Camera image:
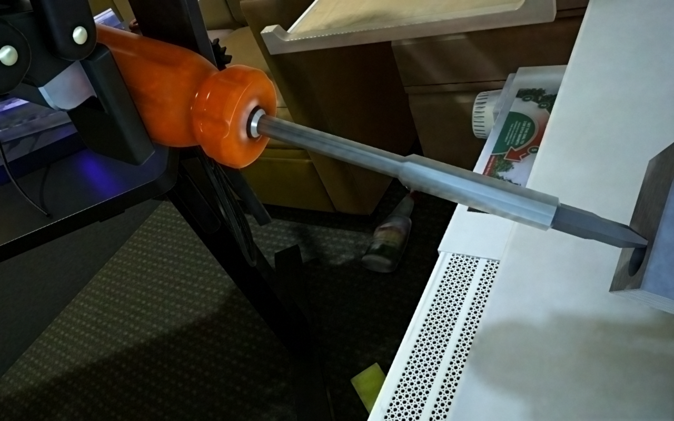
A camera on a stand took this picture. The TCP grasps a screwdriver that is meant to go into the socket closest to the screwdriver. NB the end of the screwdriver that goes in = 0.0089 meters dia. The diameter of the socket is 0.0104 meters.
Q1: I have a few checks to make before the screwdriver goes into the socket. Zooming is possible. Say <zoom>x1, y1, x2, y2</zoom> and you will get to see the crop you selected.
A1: <zoom>484, 180, 674, 370</zoom>
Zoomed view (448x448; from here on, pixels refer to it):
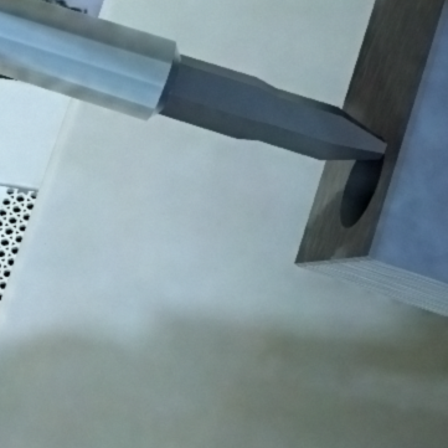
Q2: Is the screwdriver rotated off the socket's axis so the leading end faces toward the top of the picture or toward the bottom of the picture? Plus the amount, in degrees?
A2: 0°
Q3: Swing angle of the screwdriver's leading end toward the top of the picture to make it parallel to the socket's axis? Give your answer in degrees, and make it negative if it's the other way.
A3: 0
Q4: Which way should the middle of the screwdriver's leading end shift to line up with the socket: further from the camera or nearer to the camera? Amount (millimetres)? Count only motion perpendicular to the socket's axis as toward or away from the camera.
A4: Further, 7.6 mm
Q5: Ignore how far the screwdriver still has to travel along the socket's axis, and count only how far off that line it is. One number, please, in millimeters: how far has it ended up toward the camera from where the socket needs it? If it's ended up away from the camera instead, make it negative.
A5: +7.6 mm
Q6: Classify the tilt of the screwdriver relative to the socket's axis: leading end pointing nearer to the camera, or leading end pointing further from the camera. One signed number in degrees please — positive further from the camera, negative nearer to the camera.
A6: 0
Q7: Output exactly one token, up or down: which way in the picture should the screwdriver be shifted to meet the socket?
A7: down
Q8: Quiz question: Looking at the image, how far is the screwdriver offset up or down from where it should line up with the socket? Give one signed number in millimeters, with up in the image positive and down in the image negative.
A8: +3.7 mm
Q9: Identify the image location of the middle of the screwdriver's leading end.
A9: (382, 150)
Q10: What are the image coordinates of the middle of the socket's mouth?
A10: (361, 181)
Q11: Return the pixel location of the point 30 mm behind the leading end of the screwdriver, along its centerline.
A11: (80, 56)
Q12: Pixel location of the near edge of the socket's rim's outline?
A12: (376, 187)
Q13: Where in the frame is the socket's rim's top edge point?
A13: (379, 135)
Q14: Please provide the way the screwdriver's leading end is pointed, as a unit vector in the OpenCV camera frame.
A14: [0.91, 0.32, -0.27]
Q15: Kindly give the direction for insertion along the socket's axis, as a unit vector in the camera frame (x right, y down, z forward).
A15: [0.91, 0.31, -0.27]
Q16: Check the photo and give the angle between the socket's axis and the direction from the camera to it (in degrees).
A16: 75°
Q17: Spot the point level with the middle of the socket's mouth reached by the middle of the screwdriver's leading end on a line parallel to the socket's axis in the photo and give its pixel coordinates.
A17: (397, 154)
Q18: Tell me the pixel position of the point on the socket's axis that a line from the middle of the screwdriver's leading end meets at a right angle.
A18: (348, 177)
